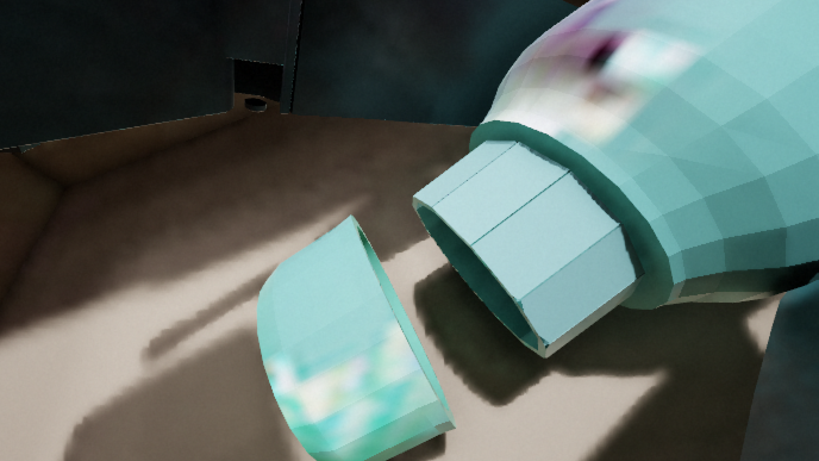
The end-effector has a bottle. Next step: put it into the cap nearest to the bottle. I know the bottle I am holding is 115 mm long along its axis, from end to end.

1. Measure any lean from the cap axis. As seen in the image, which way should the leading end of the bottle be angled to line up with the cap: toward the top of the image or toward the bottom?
top

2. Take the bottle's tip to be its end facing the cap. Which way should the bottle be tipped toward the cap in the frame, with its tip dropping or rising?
rising

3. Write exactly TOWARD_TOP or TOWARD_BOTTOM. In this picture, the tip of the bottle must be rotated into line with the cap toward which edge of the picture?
TOWARD_TOP
